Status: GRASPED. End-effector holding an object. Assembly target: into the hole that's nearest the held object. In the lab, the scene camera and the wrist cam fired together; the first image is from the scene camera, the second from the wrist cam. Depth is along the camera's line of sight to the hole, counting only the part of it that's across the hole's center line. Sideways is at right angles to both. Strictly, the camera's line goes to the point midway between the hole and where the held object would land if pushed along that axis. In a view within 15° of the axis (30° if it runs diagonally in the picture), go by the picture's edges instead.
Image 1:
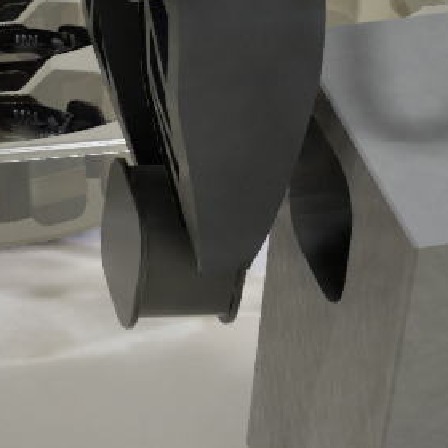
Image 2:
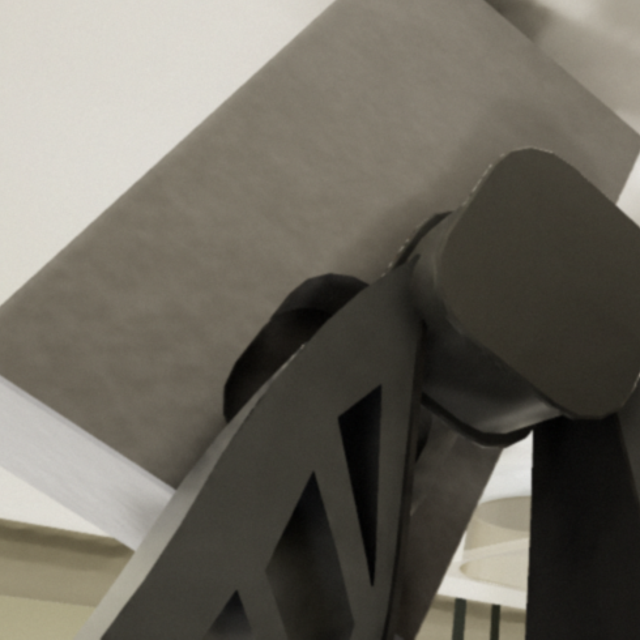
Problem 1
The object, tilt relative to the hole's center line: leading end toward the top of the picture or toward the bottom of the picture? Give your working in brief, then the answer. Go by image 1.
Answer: Leading end at (230, 238)
20 mm back along its center line: (125, 243)
If it were straight, that would be at (125, 253)
The difference has a component of 10.7 px toward the top of the picture
At about 5.52 px/mm, that's 10.7 / 5.52 = 1.9 mm
Its rear end leans asin(1.9 / 20) = 5° that way, so its leading end points toward the bottom of the picture
Final answer: Down
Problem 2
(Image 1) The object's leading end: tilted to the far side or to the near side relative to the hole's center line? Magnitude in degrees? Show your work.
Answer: Leading end at (230, 238)
20 mm back along its center line: (125, 243)
If it were straight, that would be at (125, 253)
The difference has a component of 0.4 px to the near side
At about 1.24 px/mm, that's 0.4 / 1.24 = 0.3 mm
Its rear end leans asin(0.3 / 20) = 1° that way, so its leading end points to the far side
Final answer: 1 degree to the far side
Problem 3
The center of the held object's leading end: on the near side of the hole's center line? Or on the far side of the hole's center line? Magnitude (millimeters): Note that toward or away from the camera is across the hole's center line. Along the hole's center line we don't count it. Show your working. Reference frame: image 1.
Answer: Image 1: leading end at (230, 238), hole at (319, 206)
Image 2: leading end at (470, 328), hole at (357, 393)
Let g be the gap along the axis, d the offset away from image 1's camera, and s the offset downward in image 1
s ≈ 3.3 mm
In image 1 it looks 16.8 mm out along the axis: 0.95 g + 0.32 d = 16.8
In image 2 it looks 16.2 mm out along the axis: 0.47 g + 0.76 d + 0.45 s = 16.2
Solving: g = 14.1 mm, d = 10.6 mm
Final answer: 10.6 mm to the far side
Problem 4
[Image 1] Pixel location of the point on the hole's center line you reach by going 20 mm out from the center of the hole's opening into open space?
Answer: (213, 222)
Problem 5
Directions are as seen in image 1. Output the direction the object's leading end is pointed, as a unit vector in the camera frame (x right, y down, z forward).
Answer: [0.97, -0.04, 0.25]
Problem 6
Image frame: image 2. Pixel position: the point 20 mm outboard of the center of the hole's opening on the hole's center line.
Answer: (423, 340)
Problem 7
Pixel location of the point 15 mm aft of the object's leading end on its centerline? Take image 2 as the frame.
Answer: (534, 292)
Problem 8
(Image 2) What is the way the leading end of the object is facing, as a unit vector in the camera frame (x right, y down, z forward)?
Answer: [-0.53, 0.33, 0.78]
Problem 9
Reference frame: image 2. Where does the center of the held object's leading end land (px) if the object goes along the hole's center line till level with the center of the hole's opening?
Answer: (422, 364)
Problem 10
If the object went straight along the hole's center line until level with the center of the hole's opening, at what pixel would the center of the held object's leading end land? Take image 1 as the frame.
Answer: (303, 227)
